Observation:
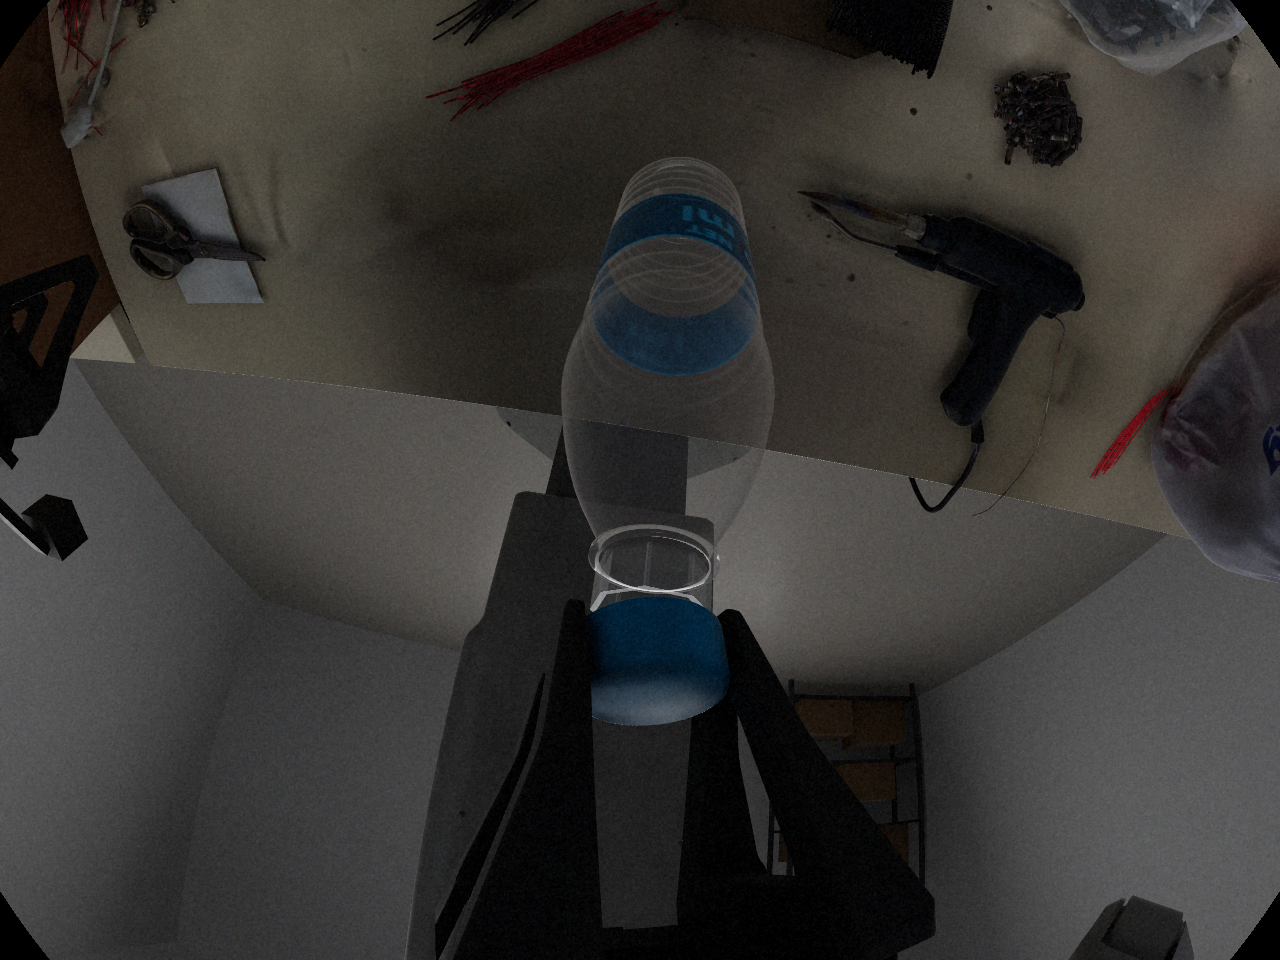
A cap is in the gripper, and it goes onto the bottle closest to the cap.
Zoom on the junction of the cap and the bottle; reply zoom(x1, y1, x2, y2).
zoom(540, 510, 770, 740)
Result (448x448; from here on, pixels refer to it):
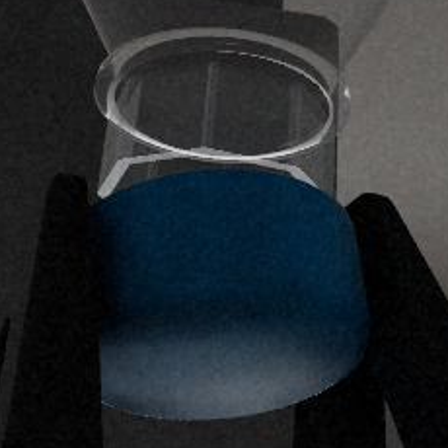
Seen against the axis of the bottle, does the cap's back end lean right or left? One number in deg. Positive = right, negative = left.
9
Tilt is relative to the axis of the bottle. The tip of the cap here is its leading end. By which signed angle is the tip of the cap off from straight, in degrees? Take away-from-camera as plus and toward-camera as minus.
+11°
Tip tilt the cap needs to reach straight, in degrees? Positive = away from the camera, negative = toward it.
-11°
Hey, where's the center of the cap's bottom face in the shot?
(207, 252)
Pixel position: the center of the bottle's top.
(214, 199)
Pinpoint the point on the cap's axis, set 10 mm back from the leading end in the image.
(215, 331)
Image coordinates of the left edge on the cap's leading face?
(60, 256)
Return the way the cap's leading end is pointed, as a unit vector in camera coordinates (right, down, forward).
[-0.07, -0.65, 0.75]
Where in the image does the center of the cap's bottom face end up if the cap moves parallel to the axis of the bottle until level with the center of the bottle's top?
(212, 197)
